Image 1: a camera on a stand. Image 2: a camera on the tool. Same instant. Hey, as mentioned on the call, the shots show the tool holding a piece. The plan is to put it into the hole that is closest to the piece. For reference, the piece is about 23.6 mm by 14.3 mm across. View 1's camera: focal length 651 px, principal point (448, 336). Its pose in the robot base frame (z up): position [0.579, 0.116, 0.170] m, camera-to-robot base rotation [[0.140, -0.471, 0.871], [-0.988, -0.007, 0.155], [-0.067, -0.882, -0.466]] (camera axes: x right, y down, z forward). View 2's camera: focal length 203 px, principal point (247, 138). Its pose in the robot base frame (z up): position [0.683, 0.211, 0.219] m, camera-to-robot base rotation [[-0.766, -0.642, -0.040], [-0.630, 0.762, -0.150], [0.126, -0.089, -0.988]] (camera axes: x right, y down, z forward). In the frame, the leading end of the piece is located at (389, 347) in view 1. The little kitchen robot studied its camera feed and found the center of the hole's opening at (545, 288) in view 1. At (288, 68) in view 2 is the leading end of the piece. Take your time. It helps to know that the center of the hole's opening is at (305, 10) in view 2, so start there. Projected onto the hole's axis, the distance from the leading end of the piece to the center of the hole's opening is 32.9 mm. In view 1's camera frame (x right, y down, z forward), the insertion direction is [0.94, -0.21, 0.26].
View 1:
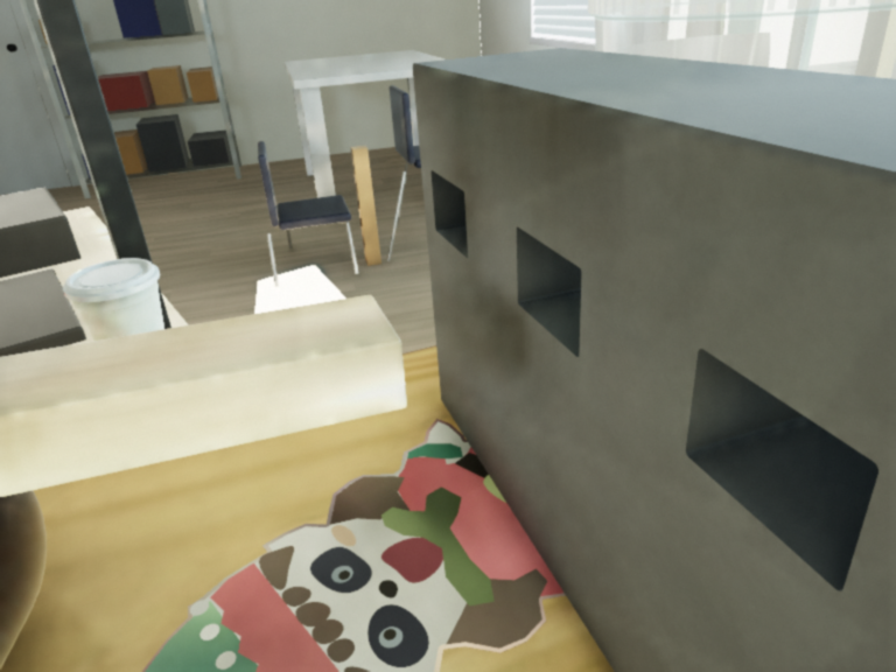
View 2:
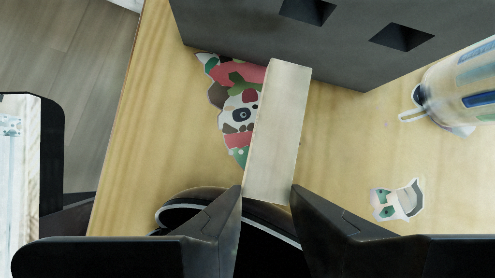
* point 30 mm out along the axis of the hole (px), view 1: (402, 318)
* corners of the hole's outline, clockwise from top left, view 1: (516, 225), (581, 269), (579, 358), (517, 303)
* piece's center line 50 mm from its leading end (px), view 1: (110, 401)
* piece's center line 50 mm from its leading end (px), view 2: (271, 153)
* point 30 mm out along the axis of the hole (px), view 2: (296, 59)
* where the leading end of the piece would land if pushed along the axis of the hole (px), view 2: (298, 17)
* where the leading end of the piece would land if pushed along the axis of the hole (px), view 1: (541, 313)

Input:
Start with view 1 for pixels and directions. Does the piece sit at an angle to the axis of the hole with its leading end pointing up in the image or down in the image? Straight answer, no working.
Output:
down

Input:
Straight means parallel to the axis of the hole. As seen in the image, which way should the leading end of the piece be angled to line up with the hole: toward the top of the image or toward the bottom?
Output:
top

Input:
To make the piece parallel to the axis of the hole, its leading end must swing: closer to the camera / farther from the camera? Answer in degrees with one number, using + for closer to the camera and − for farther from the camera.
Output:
+1

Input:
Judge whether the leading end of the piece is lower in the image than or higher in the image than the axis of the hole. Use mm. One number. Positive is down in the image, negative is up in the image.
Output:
+4.9

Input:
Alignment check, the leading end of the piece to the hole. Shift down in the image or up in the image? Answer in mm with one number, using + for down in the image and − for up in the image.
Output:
-4.9

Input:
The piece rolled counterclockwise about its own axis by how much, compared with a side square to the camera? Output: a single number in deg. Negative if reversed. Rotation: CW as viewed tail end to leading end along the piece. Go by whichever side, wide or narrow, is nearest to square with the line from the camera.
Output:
-27

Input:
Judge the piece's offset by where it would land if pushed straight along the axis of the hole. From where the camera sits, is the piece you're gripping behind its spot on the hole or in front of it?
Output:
Behind

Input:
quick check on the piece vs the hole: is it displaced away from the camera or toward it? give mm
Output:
away from the camera, 4.6 mm
